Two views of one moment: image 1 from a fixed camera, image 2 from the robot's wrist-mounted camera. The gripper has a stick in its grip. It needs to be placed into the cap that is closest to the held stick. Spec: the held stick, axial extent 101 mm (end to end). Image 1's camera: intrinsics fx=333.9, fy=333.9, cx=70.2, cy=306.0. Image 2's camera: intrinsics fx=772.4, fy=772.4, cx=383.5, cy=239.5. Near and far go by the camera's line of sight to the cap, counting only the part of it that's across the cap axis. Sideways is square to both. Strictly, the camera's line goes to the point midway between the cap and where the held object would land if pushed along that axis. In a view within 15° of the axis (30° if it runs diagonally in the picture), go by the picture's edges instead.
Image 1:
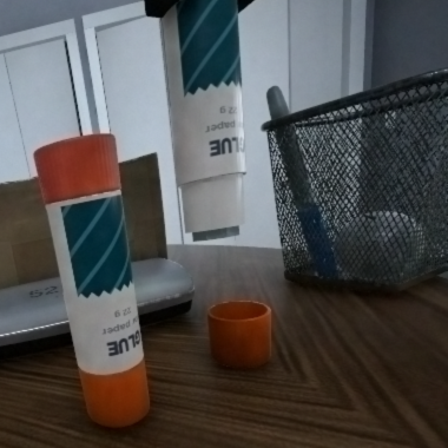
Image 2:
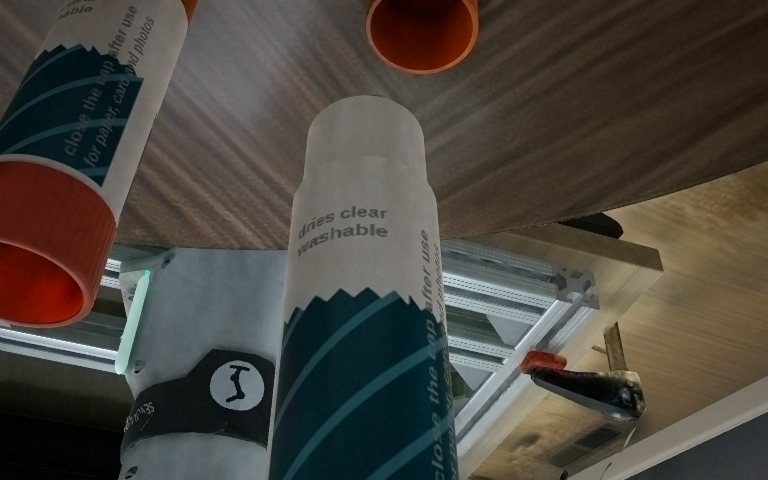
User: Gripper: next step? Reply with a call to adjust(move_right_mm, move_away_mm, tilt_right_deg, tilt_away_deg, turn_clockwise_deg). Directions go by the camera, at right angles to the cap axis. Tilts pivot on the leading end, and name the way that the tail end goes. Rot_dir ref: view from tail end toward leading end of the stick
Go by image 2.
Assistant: adjust(10.4, 0.0, -3, 5, 0)
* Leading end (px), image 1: (215,237)
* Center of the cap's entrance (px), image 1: (237,310)
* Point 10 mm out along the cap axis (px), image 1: (236,289)
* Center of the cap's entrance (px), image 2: (421,29)
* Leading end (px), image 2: (365,131)
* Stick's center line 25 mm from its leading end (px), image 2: (364,217)
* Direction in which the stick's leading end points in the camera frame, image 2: [-0.01, -0.72, 0.69]
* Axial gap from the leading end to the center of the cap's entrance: 35.6 mm
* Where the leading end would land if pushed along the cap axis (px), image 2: (376,25)
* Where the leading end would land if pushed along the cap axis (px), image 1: (220,316)

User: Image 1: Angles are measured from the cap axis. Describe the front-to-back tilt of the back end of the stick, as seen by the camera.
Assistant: Leaning away from the camera
